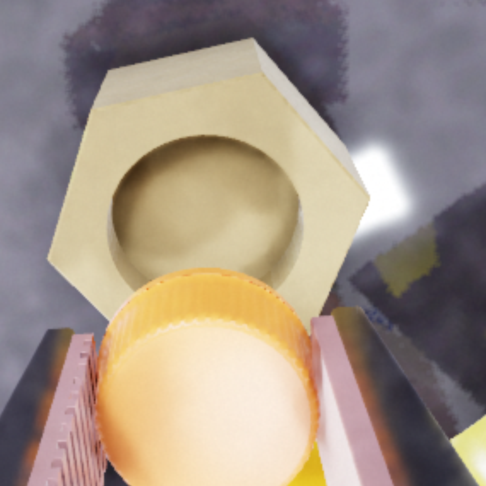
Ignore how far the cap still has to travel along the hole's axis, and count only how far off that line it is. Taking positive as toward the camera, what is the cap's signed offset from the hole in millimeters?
-9.1 mm

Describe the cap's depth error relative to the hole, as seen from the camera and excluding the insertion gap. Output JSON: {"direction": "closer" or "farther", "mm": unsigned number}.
{"direction": "farther", "mm": 9.1}

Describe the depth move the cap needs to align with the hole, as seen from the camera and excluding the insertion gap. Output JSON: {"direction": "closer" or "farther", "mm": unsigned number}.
{"direction": "closer", "mm": 9.1}

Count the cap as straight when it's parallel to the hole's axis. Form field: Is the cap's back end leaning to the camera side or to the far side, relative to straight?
The back end leans 5° to the camera side.

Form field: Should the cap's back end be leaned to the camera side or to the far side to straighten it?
The back end should be leaned 5° to the far side.
